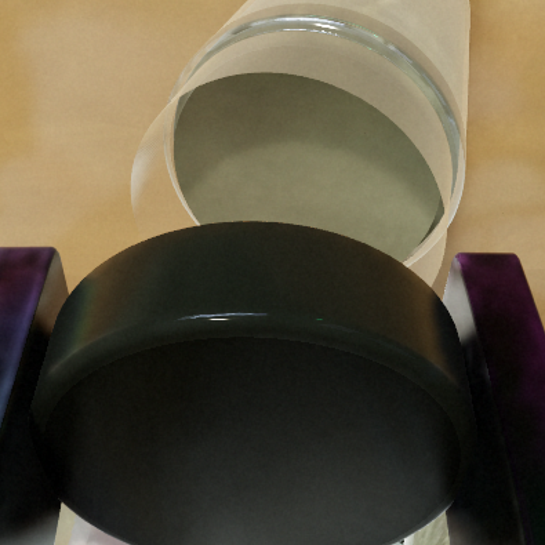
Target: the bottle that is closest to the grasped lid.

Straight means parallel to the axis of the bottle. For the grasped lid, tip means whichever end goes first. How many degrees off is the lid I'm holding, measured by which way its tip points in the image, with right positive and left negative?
-14.3°
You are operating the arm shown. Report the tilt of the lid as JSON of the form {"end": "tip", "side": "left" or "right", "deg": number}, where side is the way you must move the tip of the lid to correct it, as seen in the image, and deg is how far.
{"end": "tip", "side": "right", "deg": 14.3}
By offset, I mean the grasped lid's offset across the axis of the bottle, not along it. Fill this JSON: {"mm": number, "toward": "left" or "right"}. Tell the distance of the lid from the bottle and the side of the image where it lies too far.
{"mm": 4.0, "toward": "right"}
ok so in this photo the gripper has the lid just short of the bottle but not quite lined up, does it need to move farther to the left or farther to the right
farther to the left
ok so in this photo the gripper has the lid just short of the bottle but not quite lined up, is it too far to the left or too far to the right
too far to the right
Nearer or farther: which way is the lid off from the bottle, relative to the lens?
Farther
